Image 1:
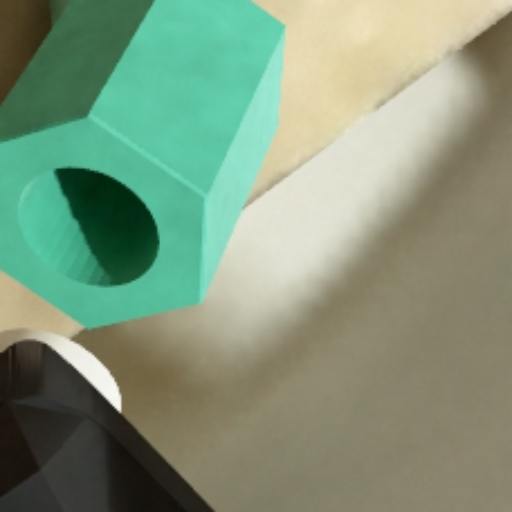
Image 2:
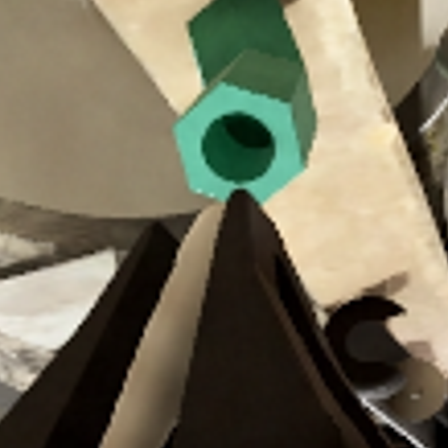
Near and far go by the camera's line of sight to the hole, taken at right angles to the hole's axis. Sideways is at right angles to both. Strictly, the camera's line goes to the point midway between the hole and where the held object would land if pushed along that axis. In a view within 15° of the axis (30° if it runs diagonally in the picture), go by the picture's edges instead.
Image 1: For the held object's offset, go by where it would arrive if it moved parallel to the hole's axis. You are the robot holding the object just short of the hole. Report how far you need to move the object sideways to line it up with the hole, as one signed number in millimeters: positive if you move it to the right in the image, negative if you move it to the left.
-4.3 mm

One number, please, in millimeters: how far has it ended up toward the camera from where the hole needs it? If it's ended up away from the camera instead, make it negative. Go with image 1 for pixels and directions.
+8.8 mm

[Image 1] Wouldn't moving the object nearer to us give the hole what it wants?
No

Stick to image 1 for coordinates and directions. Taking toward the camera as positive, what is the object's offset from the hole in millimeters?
8.8 mm
